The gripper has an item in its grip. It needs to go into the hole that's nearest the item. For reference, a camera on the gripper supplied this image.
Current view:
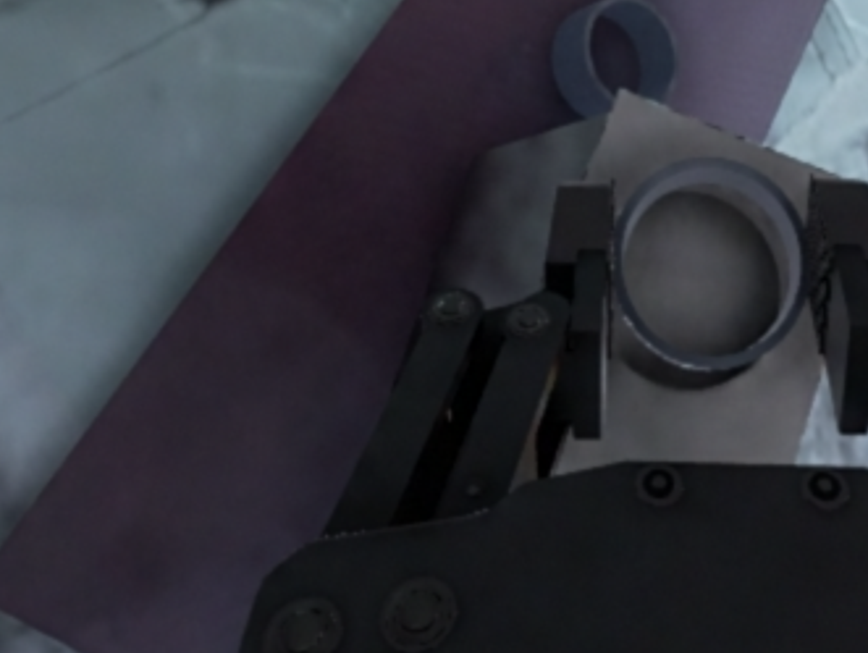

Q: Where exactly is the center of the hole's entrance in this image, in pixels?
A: (688, 283)

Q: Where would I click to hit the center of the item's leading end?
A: (706, 268)

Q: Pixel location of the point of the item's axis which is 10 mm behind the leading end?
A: (709, 261)

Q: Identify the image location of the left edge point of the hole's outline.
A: (590, 283)

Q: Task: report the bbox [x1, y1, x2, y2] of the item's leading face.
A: [613, 173, 799, 370]

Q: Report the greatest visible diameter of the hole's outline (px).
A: 209 px

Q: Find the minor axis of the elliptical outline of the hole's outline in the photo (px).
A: 194 px

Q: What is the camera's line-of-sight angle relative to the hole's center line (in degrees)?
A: 5°

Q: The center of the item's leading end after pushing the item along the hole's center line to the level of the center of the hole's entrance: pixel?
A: (703, 274)

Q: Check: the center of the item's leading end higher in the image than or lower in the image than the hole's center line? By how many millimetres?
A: Higher, 1 mm

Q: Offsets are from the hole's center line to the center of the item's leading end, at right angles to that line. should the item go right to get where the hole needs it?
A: no

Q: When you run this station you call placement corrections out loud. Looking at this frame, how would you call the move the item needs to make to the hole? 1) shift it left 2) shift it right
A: 1
